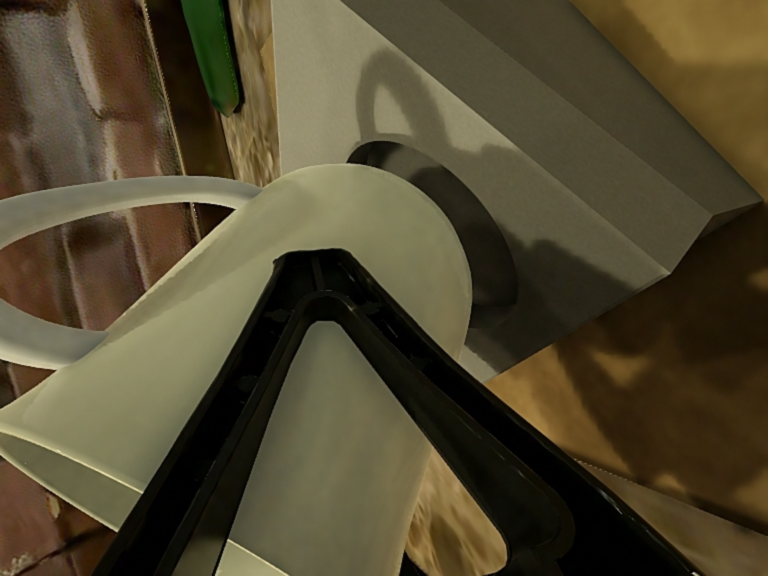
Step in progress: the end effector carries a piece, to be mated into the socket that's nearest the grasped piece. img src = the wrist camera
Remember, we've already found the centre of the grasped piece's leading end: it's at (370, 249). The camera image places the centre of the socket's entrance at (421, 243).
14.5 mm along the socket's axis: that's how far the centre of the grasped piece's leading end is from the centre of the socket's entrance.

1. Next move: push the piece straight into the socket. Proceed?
No. Swing the piece's back end 14° toward the top of the picture and 19° further from the camera, pivoting on its leading end. Move the piece 0.0096 m toward the bottom of the picture and 0.0031 m nearer to the camera. Then push it straight in.
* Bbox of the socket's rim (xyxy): [343, 141, 517, 328]
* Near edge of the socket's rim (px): (478, 199)
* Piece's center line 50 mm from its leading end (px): (297, 367)
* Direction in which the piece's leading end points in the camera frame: [0.37, -0.68, 0.64]
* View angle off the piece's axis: 47°
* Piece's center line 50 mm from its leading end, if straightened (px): (251, 349)
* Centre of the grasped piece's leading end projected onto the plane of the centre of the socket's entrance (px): (399, 225)
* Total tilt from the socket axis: 23°
